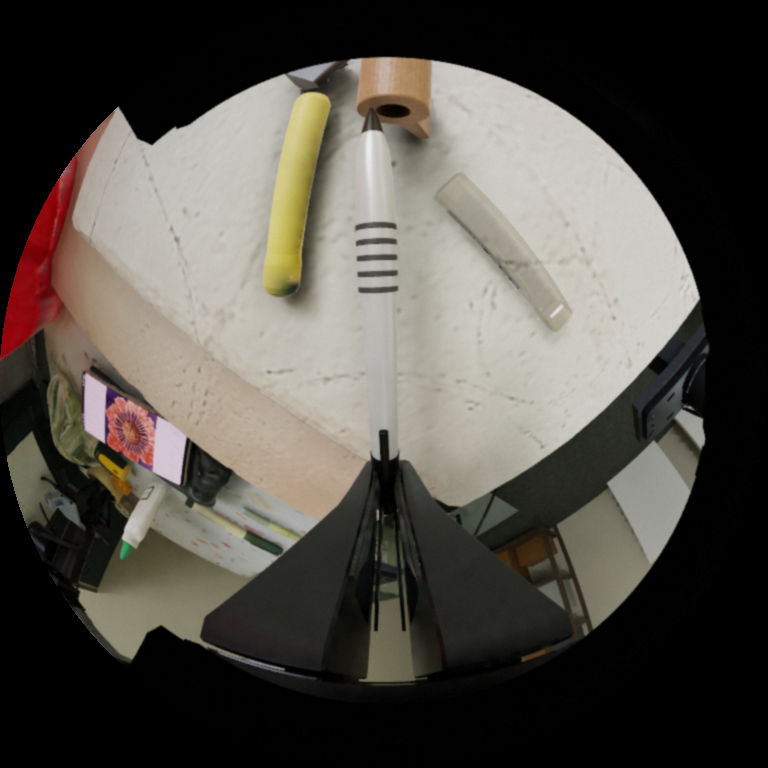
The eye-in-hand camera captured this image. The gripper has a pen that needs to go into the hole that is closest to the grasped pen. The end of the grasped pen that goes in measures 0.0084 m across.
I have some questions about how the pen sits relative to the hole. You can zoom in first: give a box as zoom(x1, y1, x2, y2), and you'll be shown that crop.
zoom(300, 50, 470, 220)
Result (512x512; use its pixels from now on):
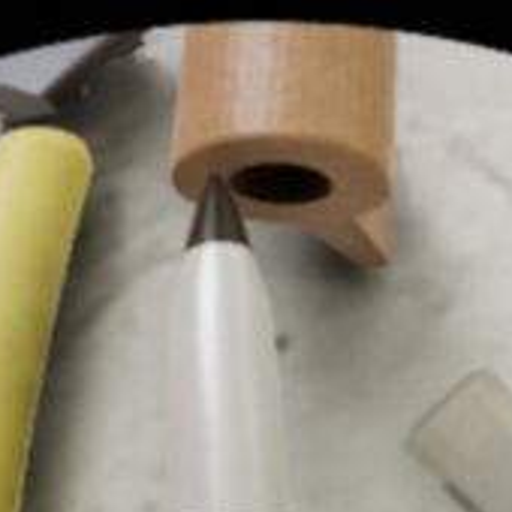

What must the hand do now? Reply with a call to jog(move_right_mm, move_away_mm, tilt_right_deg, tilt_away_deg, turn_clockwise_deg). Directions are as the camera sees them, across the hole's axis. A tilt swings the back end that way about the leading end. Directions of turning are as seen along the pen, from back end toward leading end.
jog(5.9, 4.6, -5, 6, 0)

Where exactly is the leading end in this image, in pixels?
[215, 174]

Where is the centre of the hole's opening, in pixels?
[280, 184]

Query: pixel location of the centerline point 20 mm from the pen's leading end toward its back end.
[221, 353]

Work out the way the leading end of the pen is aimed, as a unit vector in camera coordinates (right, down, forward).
[-0.03, -0.90, -0.43]

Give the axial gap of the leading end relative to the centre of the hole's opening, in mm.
1.6

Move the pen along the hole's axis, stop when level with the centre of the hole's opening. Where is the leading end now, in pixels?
[216, 160]

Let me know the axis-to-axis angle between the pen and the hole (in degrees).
8
